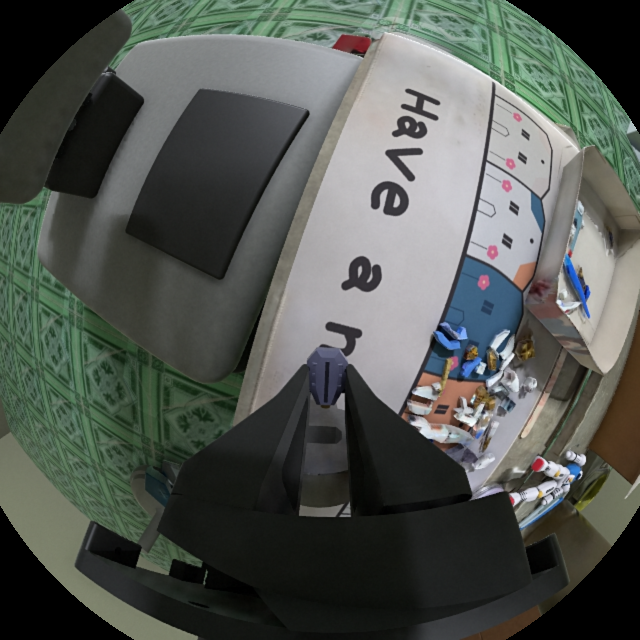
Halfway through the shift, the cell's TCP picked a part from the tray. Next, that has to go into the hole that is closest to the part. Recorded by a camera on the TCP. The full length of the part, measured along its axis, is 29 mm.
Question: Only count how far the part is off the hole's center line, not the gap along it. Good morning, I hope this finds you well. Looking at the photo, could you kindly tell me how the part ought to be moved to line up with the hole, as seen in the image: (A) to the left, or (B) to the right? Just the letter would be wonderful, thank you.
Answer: A

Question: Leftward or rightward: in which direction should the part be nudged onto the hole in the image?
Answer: Leftward

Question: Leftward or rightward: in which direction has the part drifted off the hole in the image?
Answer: Rightward

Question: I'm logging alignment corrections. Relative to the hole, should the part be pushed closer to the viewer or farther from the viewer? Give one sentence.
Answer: It should be pushed farther from the viewer.
